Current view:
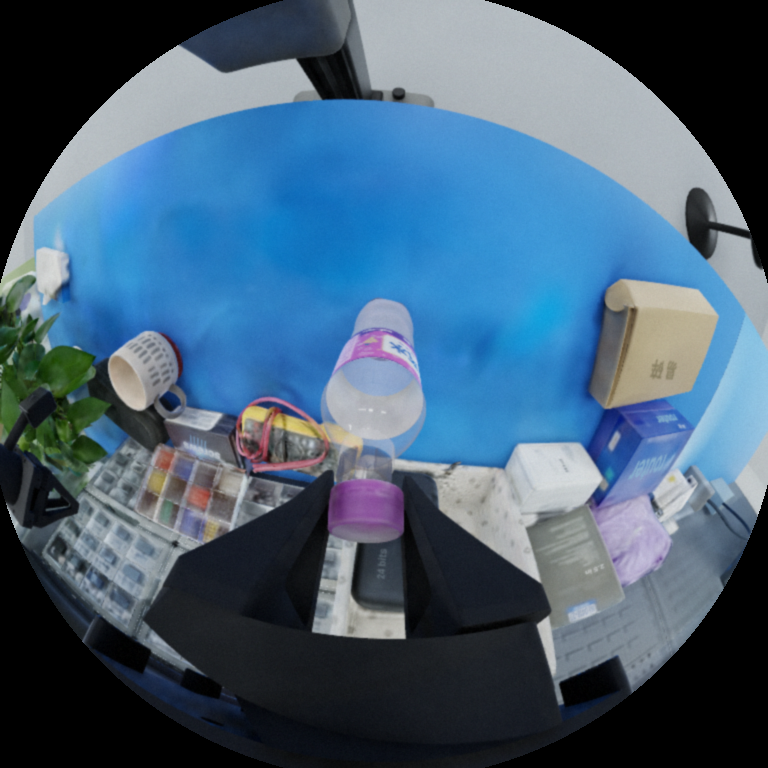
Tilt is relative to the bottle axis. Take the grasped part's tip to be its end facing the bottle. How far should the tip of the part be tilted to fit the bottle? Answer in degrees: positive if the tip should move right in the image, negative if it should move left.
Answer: +4°
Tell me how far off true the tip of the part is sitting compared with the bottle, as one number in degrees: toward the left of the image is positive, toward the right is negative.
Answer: 4°
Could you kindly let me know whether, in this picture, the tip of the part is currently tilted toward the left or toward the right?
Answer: The tip is tilted toward the left.
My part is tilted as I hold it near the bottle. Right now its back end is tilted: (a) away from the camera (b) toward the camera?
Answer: a
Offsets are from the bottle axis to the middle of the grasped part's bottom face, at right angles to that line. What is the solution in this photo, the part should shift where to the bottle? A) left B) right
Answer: A
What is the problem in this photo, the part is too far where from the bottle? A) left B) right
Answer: B
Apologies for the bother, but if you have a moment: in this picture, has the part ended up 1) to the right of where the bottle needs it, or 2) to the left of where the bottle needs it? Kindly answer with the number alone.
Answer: 1
